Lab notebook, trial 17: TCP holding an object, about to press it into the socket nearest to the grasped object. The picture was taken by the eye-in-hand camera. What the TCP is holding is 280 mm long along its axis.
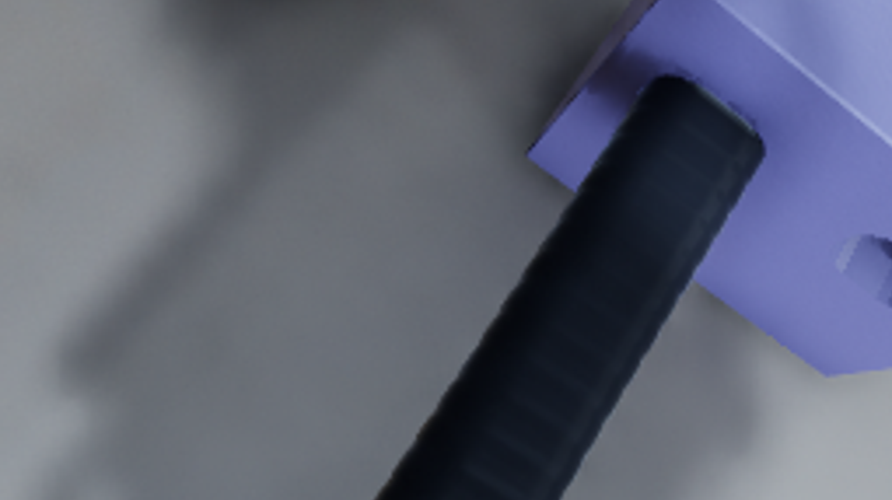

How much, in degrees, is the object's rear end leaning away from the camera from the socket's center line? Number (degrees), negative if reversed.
-1
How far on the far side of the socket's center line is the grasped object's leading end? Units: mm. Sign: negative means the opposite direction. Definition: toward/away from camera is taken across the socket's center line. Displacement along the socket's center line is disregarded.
-4
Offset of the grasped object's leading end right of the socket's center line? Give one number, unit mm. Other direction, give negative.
0
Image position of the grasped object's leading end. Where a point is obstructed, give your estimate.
[704, 121]
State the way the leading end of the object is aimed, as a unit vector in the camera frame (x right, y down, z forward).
[0.50, -0.80, 0.33]
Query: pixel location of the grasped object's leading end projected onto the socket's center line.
[698, 128]
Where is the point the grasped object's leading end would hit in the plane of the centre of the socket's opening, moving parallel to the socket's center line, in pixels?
[705, 119]
